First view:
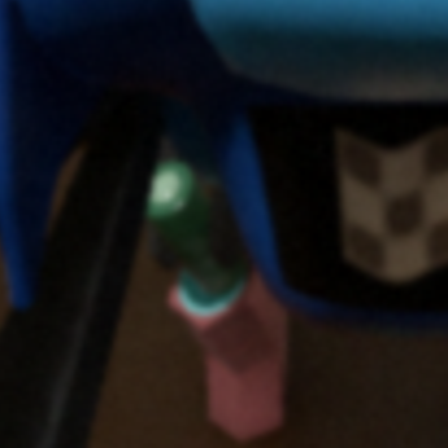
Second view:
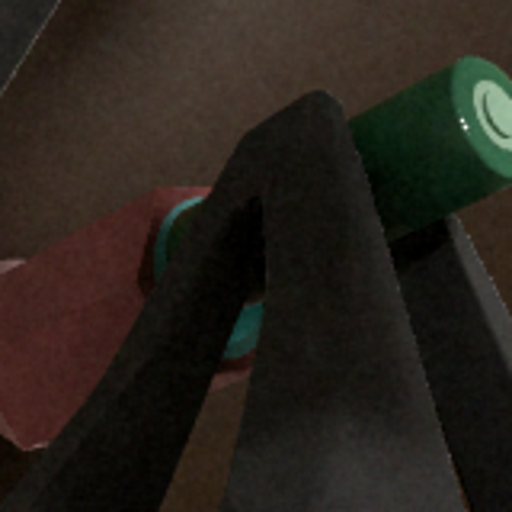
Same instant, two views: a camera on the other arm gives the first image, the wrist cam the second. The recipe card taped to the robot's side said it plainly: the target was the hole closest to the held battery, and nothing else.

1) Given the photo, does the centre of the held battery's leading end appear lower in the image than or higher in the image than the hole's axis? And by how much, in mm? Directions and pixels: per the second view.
Higher, 2.0 mm

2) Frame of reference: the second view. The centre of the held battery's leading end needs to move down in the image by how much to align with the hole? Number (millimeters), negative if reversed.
+2.0

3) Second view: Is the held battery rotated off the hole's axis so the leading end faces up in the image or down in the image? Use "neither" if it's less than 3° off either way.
neither

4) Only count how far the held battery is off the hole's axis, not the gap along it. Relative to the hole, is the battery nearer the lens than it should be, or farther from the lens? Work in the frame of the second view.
Nearer

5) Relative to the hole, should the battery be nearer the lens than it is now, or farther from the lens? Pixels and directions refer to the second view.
Farther
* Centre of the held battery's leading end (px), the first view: (222,270)
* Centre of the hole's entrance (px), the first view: (212,275)
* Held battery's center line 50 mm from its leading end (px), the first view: (163,186)
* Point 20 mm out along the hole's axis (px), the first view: (191,244)
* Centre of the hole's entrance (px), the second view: (215,275)
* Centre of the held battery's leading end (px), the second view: (205,262)
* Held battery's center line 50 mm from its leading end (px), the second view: (502,112)
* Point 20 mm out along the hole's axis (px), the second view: (320,225)
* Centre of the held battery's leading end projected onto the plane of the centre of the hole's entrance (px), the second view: (195,267)
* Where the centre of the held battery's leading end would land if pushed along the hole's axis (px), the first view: (224,273)
